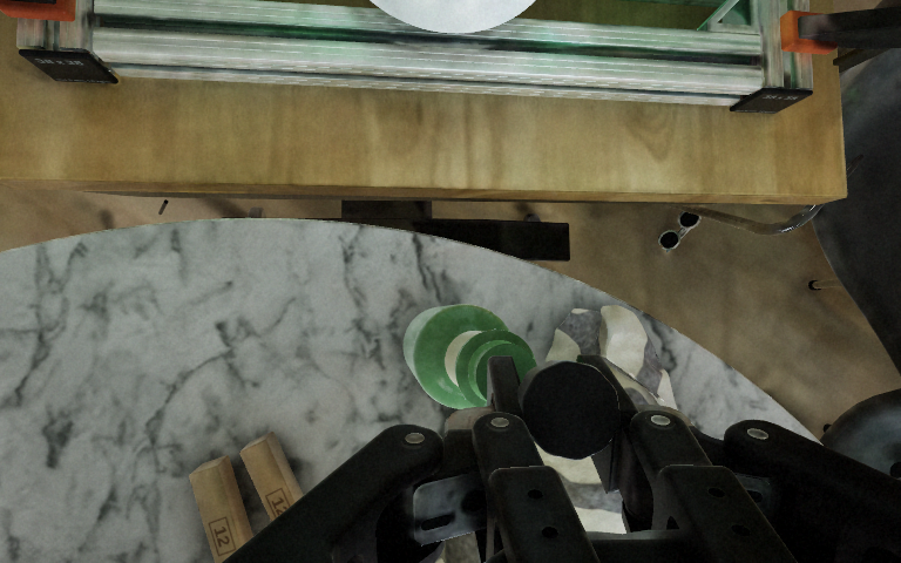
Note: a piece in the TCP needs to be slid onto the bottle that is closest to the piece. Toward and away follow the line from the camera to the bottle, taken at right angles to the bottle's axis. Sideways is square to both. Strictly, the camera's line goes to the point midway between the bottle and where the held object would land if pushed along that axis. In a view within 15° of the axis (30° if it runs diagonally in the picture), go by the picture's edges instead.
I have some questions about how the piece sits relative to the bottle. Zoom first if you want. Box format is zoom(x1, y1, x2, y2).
zoom(420, 270, 630, 480)
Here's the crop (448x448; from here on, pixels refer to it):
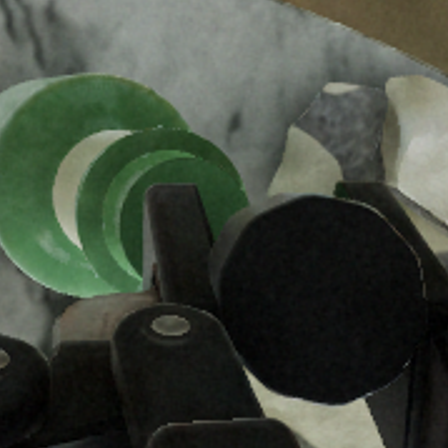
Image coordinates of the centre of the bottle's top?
(186, 226)
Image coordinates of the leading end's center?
(296, 287)
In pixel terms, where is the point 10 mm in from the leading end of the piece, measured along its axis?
(313, 297)
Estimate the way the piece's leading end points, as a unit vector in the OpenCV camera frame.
[0.01, 0.11, 0.99]
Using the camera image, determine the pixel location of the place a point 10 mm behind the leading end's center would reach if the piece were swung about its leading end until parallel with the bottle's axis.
(325, 301)
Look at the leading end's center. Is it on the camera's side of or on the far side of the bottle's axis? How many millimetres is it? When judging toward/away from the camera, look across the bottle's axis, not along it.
6.7 mm to the far side
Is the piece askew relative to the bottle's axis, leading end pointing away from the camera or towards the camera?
away
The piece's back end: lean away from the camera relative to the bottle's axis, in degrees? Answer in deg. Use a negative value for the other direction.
-8
